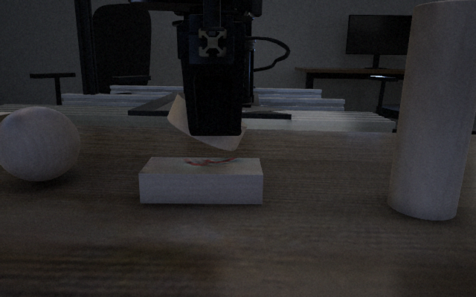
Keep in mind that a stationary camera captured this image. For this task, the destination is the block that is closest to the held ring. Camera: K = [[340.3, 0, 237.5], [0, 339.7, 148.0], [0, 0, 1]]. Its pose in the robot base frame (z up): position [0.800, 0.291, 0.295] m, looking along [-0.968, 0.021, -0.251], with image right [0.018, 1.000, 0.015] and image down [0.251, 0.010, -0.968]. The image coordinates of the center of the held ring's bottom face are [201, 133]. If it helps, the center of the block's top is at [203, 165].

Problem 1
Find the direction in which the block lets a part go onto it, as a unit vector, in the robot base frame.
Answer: [0.00, 0.00, -1.00]
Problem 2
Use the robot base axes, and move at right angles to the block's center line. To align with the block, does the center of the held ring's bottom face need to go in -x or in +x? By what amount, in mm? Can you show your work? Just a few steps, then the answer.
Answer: Move right ≈ 0.6 mm, along [-0.09, 1.00, 0.00]
Move away from the camera ≈ -15.7 mm, along [-1.00, -0.09, 0.00]
x: 0.6 × -0.09 + -15.7 × -1.0 = 15.6 mm
So: +x, 15.6 mm
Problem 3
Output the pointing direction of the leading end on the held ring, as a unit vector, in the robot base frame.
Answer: [0.04, -0.43, -0.90]
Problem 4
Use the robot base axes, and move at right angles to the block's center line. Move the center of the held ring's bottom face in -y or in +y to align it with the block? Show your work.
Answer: Move right ≈ 0.6 mm, along [-0.09, 1.00, 0.00]
Move away from the camera ≈ -15.7 mm, along [-1.00, -0.09, 0.00]
y: 0.6 × 1.0 + -15.7 × -0.09 = 2.0 mm
So: +y
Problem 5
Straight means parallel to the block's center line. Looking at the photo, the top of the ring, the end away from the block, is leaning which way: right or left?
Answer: right
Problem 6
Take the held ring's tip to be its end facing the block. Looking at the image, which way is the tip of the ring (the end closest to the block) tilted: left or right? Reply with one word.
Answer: left
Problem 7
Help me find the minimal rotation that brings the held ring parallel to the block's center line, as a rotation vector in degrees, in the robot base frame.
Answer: [25, 2, 0]
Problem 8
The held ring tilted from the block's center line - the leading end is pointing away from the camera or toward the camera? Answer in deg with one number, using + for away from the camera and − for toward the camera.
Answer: 0
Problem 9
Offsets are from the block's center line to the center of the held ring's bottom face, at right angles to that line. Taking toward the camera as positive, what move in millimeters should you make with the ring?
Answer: 15.7 mm
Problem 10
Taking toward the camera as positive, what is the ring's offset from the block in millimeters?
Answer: -15.7 mm
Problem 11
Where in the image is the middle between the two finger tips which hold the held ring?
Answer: [211, 127]
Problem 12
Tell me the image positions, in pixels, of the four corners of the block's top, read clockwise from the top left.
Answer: [151, 156], [259, 157], [264, 174], [136, 173]
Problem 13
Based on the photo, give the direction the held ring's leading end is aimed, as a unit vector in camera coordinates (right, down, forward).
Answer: [-0.44, 0.88, 0.18]
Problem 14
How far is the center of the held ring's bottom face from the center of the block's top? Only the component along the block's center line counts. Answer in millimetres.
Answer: 13.2 mm
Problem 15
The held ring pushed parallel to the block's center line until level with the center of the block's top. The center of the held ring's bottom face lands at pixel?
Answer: [202, 156]
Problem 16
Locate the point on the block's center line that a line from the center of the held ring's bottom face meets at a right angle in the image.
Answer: [203, 140]
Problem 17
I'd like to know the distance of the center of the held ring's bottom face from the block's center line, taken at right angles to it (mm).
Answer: 15.7 mm
